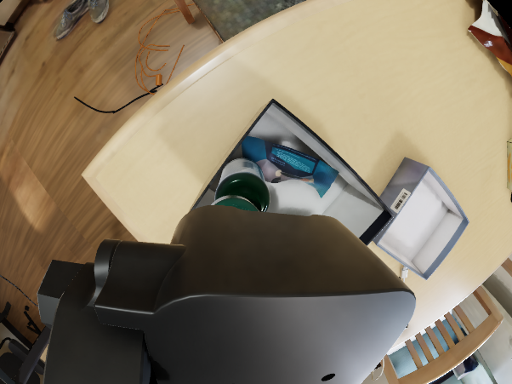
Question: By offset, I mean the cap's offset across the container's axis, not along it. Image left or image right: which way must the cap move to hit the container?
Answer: Image right

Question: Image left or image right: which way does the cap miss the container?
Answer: Image left

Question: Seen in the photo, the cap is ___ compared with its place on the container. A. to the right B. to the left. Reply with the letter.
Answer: B

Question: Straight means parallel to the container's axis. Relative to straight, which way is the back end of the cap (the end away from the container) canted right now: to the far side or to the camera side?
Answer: Camera side

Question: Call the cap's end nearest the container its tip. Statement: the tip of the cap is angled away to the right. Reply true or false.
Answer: false

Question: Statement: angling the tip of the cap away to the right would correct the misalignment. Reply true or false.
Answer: true

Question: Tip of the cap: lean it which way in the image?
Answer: Right
